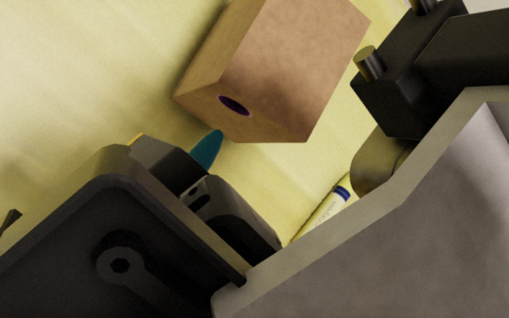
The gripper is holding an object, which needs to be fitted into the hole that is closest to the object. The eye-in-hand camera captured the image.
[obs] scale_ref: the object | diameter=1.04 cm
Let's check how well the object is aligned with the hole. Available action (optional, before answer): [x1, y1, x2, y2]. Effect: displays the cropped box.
[180, 70, 280, 170]
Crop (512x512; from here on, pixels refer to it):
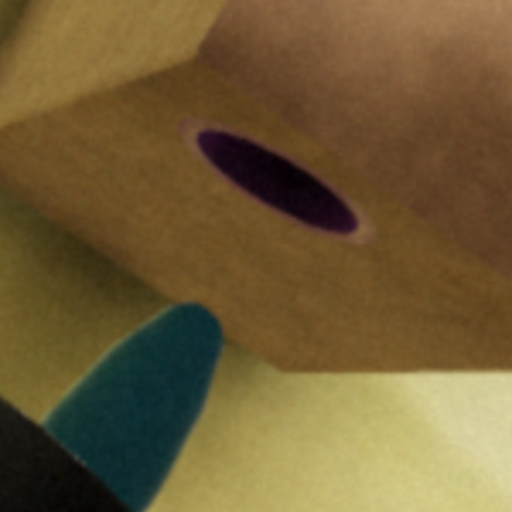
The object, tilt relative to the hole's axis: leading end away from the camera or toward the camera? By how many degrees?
11.5° away
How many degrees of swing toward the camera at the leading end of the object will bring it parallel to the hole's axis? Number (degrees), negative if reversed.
+11.5
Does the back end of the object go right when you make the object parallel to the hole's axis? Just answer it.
Yes
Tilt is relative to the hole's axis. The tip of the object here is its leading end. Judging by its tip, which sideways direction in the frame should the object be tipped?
Left
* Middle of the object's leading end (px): (203, 316)
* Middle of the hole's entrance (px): (277, 182)
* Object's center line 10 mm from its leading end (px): (128, 418)
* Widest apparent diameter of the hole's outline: 185 px
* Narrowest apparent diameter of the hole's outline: 48 px
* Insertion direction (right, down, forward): [0.48, -0.86, 0.19]
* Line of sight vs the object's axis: 67.1°
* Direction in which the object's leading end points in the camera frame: [0.52, -0.77, 0.38]
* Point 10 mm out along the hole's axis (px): (211, 294)
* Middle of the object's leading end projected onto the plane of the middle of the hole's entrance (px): (281, 185)
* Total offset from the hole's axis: 0.4 mm
